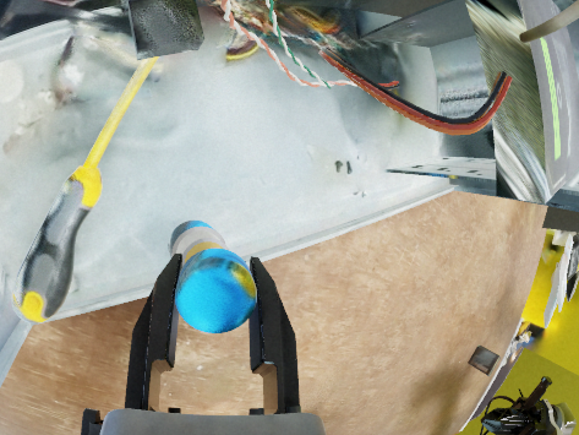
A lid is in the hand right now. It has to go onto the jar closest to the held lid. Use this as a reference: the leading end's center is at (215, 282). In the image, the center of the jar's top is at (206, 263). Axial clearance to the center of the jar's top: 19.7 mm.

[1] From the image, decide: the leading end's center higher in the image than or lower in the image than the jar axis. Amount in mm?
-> 2.9 mm lower

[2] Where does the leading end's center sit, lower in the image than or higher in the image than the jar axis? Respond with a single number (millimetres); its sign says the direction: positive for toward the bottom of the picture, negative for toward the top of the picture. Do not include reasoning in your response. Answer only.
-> 2.9

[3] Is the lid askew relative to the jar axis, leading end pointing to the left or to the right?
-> right

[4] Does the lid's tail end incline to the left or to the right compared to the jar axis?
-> left
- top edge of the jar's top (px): (206, 237)
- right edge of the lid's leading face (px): (252, 282)
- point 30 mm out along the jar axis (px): (222, 285)
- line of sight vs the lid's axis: 22°
